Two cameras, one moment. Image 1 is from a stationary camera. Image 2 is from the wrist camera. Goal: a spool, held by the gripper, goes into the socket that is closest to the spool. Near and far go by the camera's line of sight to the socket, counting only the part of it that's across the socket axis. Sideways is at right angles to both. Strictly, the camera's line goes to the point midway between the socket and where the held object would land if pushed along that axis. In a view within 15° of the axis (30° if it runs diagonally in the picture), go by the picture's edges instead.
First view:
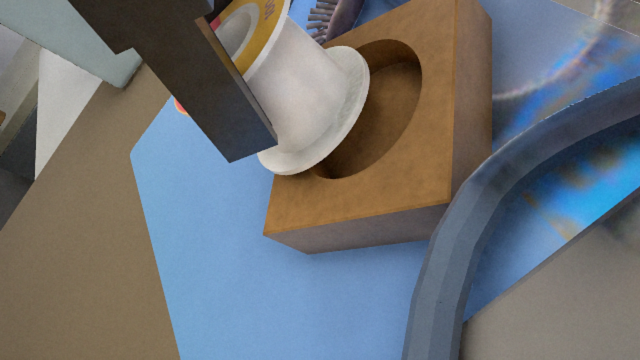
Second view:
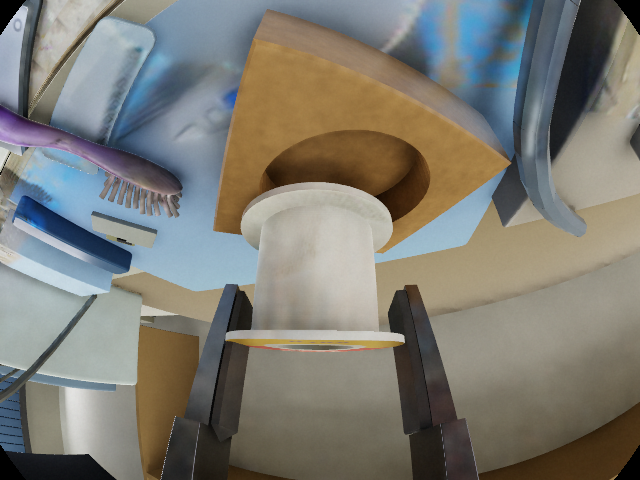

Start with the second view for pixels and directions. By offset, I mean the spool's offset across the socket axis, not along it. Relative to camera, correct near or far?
Near
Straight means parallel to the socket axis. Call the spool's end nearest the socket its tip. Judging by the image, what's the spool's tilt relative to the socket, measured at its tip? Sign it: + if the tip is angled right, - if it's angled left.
4°
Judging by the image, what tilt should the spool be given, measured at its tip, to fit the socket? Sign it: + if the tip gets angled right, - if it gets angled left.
-4°
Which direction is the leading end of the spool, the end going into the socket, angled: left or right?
right
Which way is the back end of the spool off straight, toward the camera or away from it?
Toward the camera, by 2°.
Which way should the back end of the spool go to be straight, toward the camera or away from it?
Away from the camera, by 2°.
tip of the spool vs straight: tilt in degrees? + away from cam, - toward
+2°
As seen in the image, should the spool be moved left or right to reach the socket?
Right
